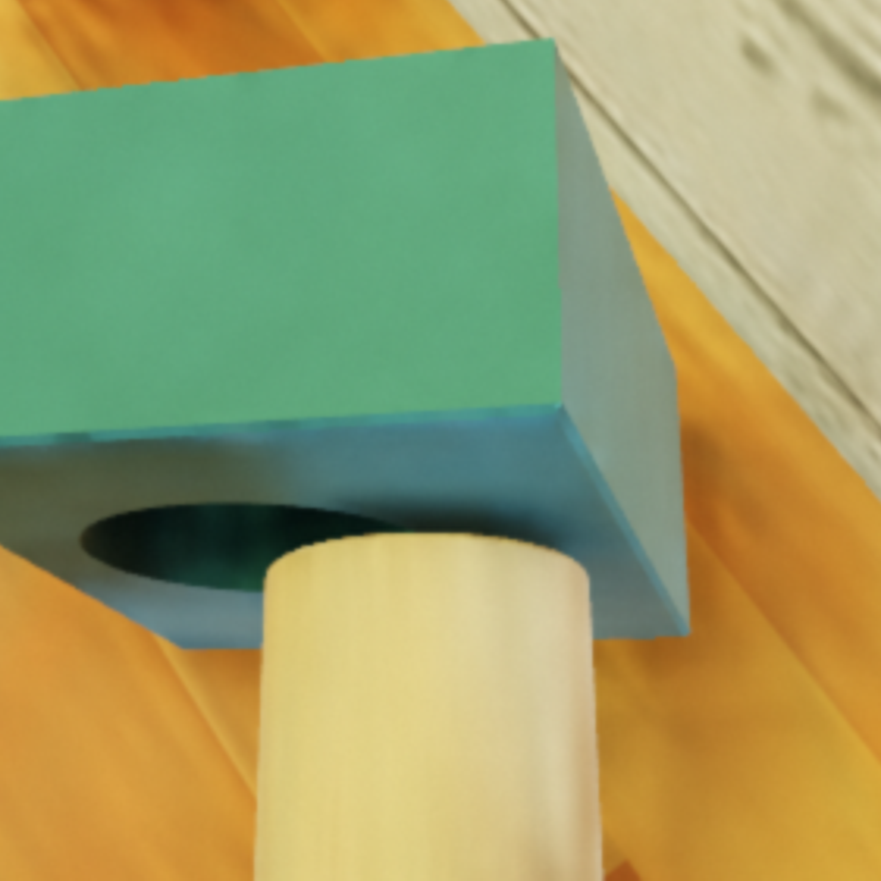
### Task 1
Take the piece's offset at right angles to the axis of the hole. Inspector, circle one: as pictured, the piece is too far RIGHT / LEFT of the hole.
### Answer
Right

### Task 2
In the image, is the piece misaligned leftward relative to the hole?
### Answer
No

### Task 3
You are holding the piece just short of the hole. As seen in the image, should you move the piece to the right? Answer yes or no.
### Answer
No

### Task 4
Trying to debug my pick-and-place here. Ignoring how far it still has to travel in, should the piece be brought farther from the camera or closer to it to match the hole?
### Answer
Farther

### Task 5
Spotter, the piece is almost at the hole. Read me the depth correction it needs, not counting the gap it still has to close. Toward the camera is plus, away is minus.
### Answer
-5.8 mm
